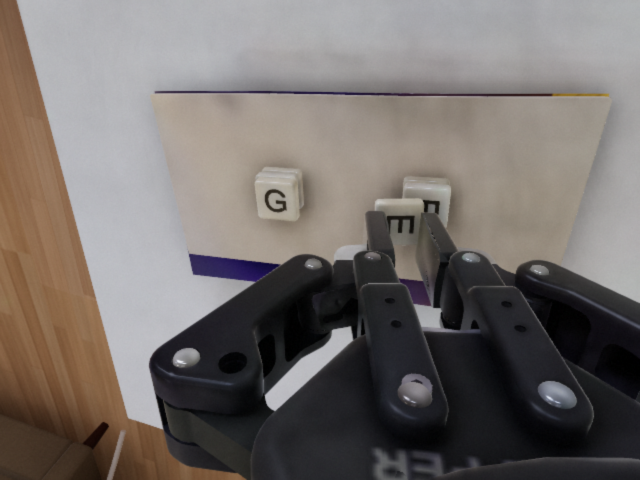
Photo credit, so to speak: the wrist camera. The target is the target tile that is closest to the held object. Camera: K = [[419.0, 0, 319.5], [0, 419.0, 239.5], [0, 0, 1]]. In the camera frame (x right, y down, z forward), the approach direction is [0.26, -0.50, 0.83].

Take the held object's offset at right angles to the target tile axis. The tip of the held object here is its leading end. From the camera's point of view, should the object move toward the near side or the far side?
Toward the near side.
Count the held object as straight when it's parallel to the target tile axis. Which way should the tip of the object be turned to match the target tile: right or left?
Right
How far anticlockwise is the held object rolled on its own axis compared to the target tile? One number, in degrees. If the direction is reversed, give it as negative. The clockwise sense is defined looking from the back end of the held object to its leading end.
0
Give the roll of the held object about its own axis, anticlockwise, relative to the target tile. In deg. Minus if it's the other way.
0
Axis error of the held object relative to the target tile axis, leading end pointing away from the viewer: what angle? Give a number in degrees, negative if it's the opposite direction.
6
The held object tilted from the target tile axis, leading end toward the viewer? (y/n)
No
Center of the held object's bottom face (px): (397,220)
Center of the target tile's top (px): (425,208)
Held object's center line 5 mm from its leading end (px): (399,225)
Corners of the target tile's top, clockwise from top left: (403,186), (451,189), (446,230), (401,226)
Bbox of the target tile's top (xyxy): [401, 186, 451, 230]
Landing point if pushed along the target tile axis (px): (400,209)
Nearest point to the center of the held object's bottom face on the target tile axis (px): (424,219)
